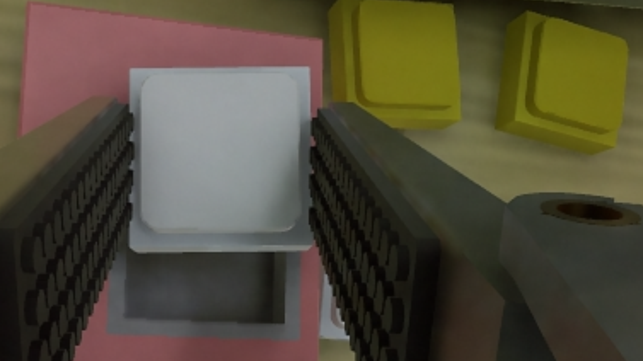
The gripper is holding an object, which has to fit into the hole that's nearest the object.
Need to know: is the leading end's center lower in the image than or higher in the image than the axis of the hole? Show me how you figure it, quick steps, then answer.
Leading end at (220, 167), hole at (208, 240)
Gap along the axis ≈ 13.5 mm
Pushed straight in, it lands at (205, 182)
Its miss has a component of 57.8 px up in the image
Scale that way ≈ 4.94 px/mm
Offset = 57.8 / 4.94 = 11.7 mm
Answer: higher

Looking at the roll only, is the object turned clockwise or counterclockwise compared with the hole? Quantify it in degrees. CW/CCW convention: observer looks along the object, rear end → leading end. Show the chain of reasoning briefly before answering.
Across its leading end, its midline runs from (135, 168) to (306, 166)
Matched to the hole, that would run from (135, 164) to (306, 170)
So it's rolled about 3° counterclockwise
Answer: counterclockwise, 3°

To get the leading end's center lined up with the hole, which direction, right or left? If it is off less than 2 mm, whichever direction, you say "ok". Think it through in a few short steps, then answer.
Leading end at (220, 167), hole at (208, 240)
Gap along the axis ≈ 13.5 mm
Pushed straight in, it lands at (205, 182)
Its miss has a component of 3.3 px left
Scale that way ≈ 4.92 px/mm
Offset = 3.3 / 4.92 = 0.7 mm
Answer: ok
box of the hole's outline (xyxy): [123, 153, 288, 324]
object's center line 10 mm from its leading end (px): (220, 155)
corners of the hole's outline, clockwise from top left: (131, 153), (288, 167), (284, 324), (123, 318)
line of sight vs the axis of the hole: 14°
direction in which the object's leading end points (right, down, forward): [-0.01, 0.10, 0.99]
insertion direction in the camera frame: [-0.24, 0.12, 0.96]
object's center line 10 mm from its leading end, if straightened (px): (234, 154)
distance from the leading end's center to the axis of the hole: 11.7 mm
